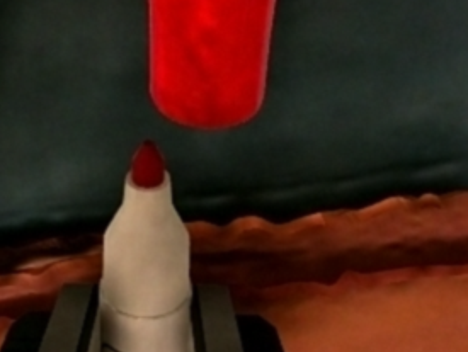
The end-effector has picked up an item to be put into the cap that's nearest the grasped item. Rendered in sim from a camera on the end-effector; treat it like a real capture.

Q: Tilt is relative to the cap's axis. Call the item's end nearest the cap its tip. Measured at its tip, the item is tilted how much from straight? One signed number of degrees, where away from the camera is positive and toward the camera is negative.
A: +7°

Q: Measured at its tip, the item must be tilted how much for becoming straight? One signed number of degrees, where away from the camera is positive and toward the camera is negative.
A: -7°

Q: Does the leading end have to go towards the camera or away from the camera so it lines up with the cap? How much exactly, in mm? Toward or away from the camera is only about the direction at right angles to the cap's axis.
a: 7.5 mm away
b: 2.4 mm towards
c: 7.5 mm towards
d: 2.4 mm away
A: b

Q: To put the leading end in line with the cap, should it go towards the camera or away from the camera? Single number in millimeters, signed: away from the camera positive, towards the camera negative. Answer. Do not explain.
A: -2.4

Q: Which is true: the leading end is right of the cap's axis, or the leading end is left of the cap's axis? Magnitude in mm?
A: Left, 7.7 mm

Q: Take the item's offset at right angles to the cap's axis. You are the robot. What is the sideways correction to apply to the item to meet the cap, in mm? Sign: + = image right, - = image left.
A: +7.7 mm

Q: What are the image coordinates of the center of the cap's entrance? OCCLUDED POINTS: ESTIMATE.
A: (207, 93)

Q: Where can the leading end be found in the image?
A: (148, 143)

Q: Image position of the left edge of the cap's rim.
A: (157, 91)

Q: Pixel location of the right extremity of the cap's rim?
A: (256, 95)

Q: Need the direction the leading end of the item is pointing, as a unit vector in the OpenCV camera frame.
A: [0.03, -0.90, -0.44]

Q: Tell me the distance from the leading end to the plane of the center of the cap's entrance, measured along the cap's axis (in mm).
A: 11.0 mm

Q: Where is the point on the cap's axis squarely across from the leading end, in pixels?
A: (203, 156)

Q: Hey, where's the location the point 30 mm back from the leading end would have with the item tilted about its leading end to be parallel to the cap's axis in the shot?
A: (147, 287)

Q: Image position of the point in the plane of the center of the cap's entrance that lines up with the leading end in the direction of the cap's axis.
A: (149, 80)
